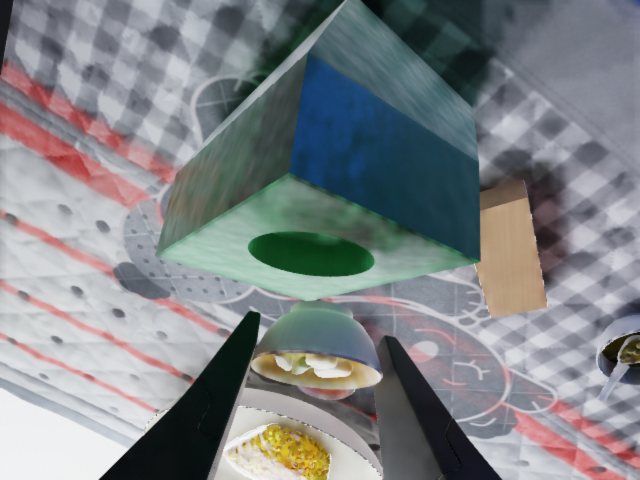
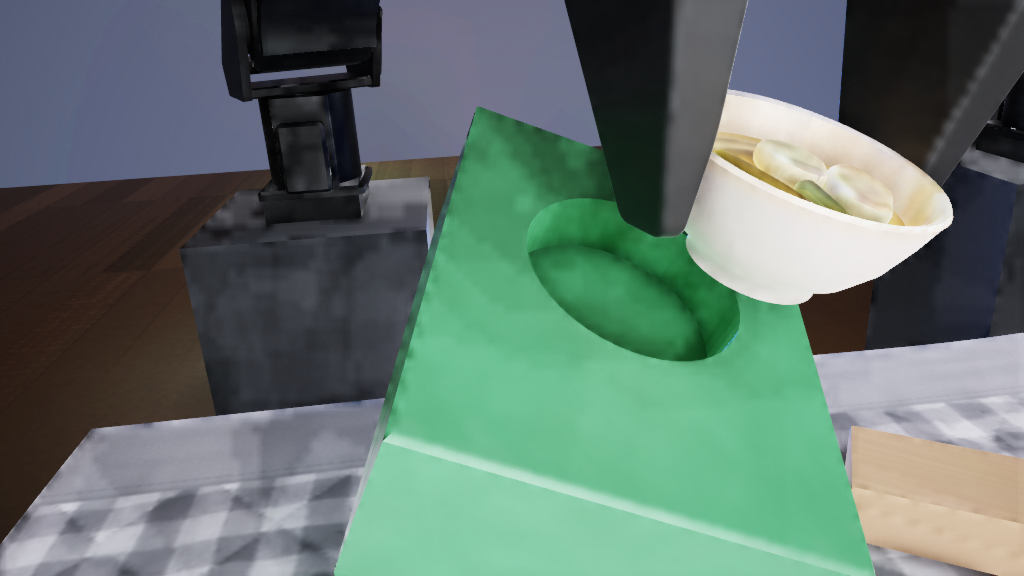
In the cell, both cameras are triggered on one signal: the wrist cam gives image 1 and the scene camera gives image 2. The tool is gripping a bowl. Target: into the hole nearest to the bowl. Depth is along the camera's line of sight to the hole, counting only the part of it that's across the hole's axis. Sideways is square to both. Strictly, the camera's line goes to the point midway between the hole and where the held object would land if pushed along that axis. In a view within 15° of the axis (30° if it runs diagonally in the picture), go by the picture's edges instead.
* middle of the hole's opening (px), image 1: [311, 256]
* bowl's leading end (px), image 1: [321, 313]
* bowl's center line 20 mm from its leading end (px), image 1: [315, 372]
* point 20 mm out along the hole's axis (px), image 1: [303, 318]
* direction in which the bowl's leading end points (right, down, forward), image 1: [0.10, -0.86, 0.50]
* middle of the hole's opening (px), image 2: [635, 272]
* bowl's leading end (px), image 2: [749, 263]
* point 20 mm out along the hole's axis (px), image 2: [688, 183]
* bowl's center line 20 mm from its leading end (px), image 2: [807, 150]
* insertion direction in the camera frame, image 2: [-0.32, 0.70, 0.64]
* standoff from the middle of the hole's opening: 14.6 mm
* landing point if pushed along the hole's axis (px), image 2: [704, 325]
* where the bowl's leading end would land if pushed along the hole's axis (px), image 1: [326, 272]
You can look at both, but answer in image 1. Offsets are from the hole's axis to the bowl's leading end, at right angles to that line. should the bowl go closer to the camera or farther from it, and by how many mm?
closer to the camera, 14.0 mm
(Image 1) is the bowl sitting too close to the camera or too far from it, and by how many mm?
too far from the camera, 14.0 mm
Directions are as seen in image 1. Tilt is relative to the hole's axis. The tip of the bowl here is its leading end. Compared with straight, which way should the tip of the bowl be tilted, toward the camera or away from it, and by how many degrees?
Toward the camera, 8°
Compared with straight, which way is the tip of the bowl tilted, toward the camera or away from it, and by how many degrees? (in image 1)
Away from the camera, 8°
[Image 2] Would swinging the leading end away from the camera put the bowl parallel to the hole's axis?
yes
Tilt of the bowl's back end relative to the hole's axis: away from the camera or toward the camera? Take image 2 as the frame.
away
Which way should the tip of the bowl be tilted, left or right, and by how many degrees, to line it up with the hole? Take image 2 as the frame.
Left, 7 degrees
